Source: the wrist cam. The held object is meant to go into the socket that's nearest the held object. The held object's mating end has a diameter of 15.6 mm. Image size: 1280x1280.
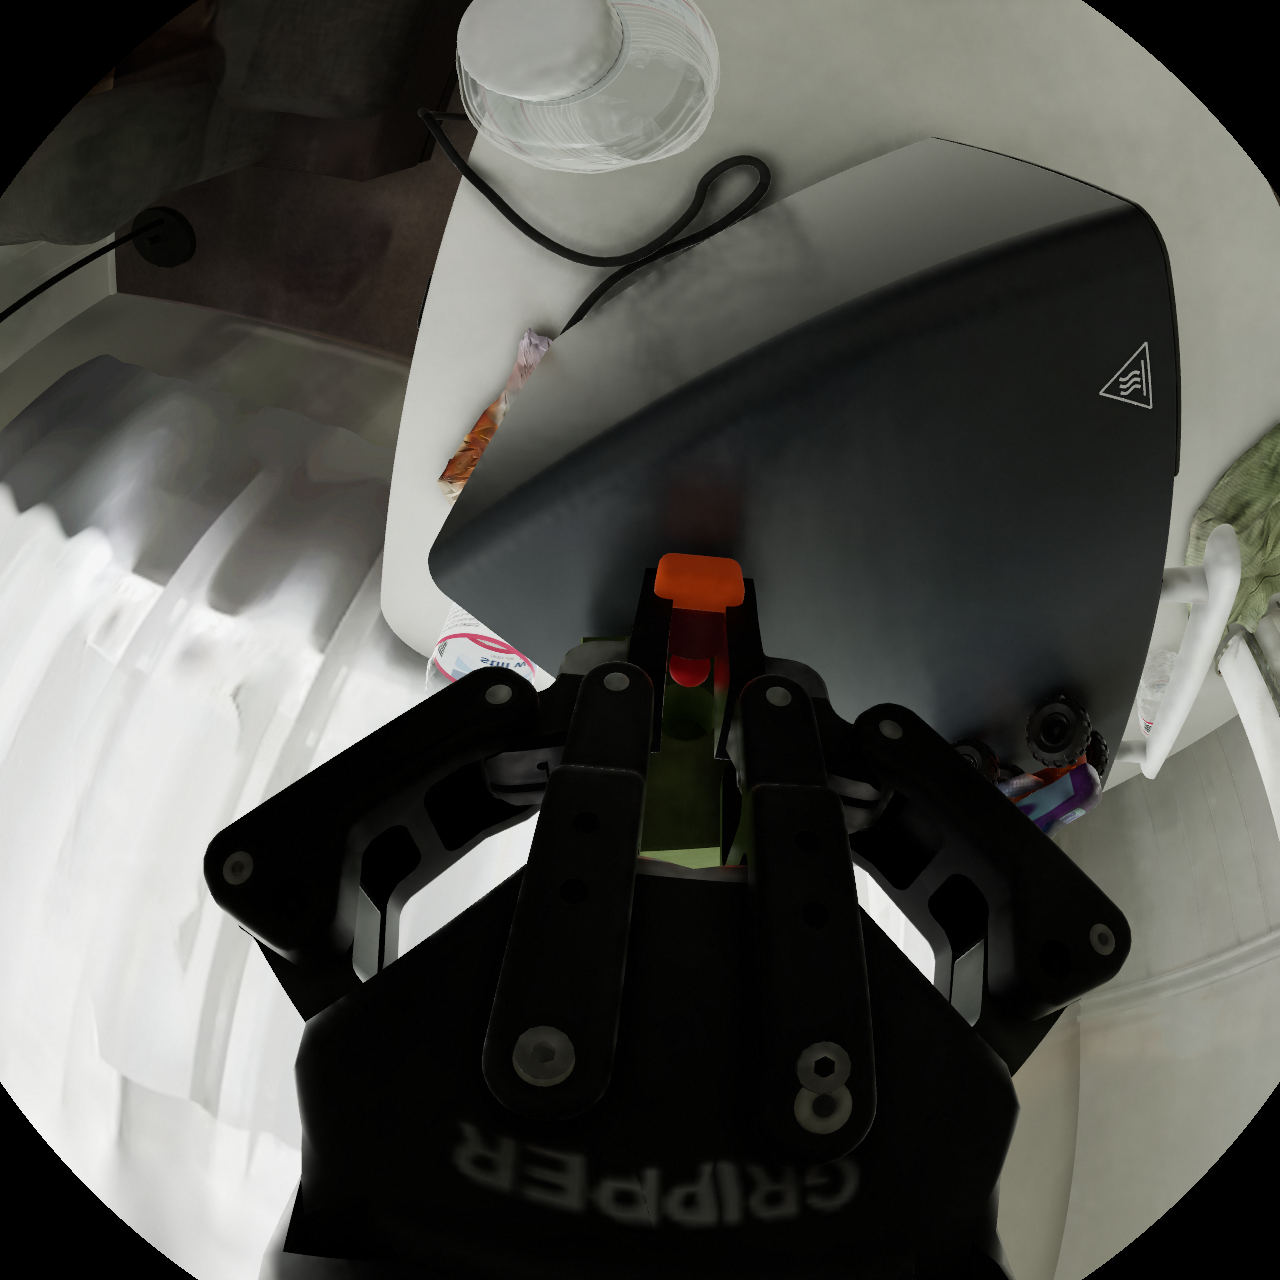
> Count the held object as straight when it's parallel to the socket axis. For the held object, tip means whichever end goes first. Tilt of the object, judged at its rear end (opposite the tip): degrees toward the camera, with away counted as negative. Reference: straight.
-22°
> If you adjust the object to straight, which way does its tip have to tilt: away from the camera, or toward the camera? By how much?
Away from the camera, 22 degrees
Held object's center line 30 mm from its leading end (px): [700, 569]
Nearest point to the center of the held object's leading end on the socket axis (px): [687, 693]
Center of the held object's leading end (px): [687, 683]
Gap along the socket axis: 8.2 mm
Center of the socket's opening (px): [685, 710]
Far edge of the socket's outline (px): [688, 683]
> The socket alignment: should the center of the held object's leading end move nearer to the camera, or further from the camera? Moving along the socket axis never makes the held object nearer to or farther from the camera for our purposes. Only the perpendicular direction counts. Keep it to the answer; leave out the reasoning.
Nearer
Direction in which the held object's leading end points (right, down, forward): [-0.05, 0.86, 0.51]
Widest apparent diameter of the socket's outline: 67 px
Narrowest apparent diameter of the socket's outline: 57 px
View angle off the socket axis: 31 degrees
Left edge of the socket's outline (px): [651, 706]
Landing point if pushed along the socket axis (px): [685, 701]
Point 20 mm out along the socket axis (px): [691, 665]
